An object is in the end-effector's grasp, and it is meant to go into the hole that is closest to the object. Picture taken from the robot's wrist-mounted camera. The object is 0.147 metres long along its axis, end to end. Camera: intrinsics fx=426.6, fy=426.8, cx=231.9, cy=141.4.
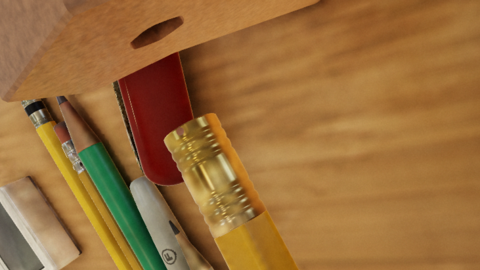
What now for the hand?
Swing the object's back end 11 degrees further from the camera, pivoting on its leading end. Move the object 2 mm to the right and 5 mm further from the camera. Then push it straight in.
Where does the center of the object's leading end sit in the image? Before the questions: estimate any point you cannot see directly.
(189, 127)
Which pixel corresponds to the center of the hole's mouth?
(157, 33)
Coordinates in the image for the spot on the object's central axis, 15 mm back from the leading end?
(246, 235)
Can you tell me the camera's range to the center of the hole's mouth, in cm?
6.0 cm
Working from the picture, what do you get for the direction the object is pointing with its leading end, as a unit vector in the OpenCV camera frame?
[-0.47, -0.87, 0.12]
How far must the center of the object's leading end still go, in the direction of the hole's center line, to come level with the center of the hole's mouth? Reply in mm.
13 mm
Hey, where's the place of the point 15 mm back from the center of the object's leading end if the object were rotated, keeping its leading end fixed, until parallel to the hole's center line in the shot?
(246, 231)
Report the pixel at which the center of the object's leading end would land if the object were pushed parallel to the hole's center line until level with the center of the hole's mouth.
(137, 33)
